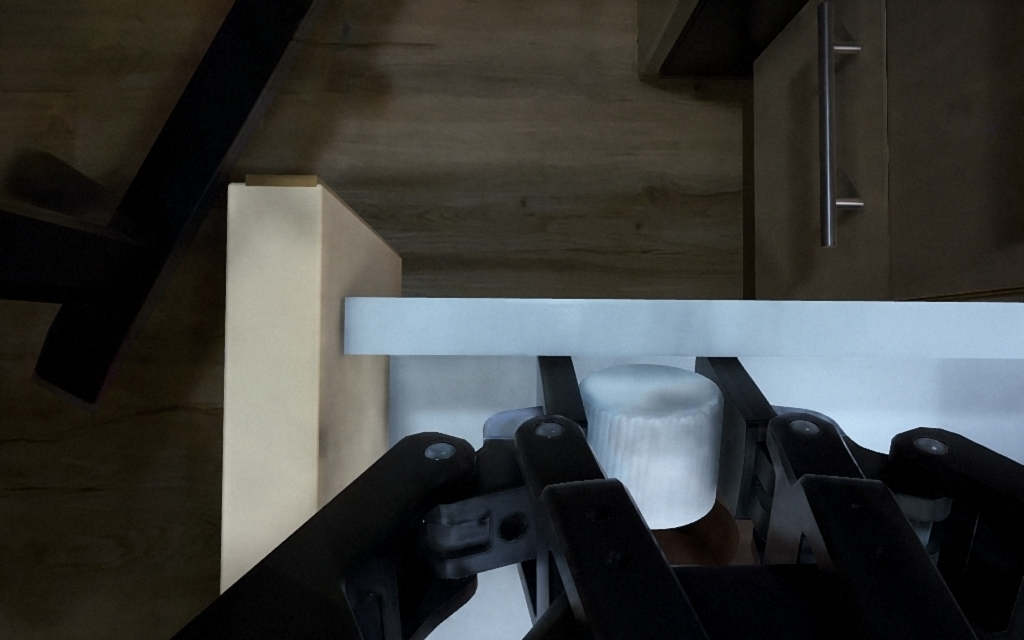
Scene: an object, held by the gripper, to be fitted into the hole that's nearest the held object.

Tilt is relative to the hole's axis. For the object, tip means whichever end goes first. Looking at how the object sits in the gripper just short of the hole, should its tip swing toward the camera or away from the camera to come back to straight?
Its tip should swing 8° away from the camera.
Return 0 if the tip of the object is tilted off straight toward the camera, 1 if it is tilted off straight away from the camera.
0
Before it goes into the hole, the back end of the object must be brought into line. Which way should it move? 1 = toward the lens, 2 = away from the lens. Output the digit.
1
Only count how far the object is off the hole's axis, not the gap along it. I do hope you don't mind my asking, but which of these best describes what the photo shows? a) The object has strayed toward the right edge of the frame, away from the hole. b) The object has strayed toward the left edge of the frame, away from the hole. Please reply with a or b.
b
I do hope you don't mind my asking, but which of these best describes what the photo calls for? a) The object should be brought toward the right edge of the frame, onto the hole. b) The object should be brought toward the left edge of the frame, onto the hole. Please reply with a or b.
a
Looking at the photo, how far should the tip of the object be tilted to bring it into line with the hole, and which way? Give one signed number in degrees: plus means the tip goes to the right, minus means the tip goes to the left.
-3°
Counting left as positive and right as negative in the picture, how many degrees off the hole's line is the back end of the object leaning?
3°
